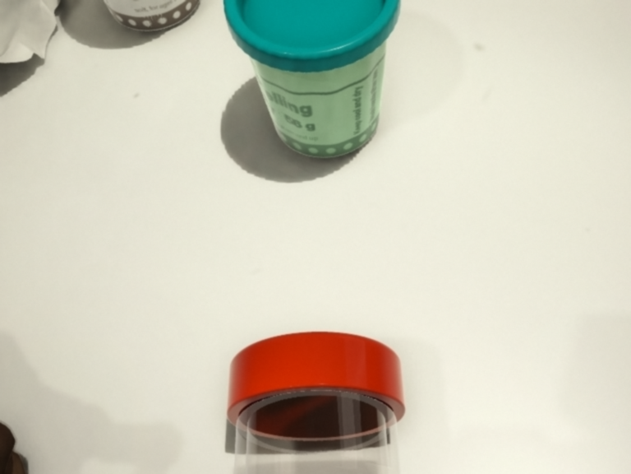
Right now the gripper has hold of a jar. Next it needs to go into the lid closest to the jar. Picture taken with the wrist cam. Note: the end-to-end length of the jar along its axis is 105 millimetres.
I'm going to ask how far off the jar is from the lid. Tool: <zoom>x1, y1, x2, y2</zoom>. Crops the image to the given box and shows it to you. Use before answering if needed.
<zoom>260, 174, 560, 474</zoom>
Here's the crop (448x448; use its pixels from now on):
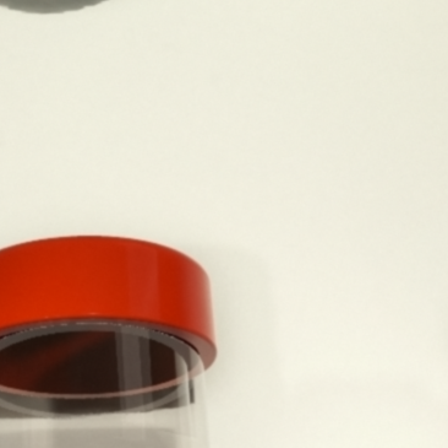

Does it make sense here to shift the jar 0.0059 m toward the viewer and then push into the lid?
No. That move goes the wrong way. Tilt the jar's back end 7° away from the viewer, pivoting on its leading end. Move the jar 0.0059 m away from the viewer. Then slide it straight in.
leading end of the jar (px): [84, 373]
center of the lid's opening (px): [84, 360]
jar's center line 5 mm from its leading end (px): [85, 404]
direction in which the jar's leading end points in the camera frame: [-0.02, -0.80, 0.60]
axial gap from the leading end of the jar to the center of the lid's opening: 0.0039 m
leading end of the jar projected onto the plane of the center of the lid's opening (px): [84, 350]
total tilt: 7°
